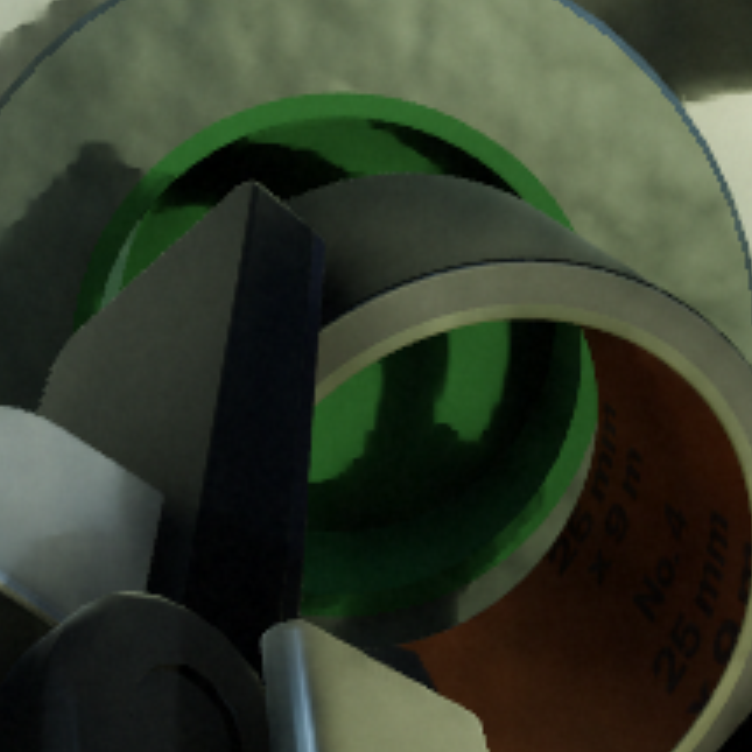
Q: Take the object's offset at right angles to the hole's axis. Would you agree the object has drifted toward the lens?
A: Yes

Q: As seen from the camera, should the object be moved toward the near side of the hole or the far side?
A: far

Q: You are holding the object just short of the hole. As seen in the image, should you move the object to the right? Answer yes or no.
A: No

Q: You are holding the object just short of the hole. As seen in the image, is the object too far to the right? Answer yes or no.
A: Yes

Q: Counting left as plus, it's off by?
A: -4 mm

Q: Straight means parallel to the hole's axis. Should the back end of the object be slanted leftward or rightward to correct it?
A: It should be slanted leftward.

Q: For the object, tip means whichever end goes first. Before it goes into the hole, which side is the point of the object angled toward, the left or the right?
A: It's angled toward the left.

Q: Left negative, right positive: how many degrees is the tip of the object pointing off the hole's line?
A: -13°

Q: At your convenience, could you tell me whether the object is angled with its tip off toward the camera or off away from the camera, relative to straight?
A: Toward

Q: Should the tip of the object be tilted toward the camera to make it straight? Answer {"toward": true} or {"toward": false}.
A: {"toward": false}

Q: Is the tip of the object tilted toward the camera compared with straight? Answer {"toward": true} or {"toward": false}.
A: {"toward": true}
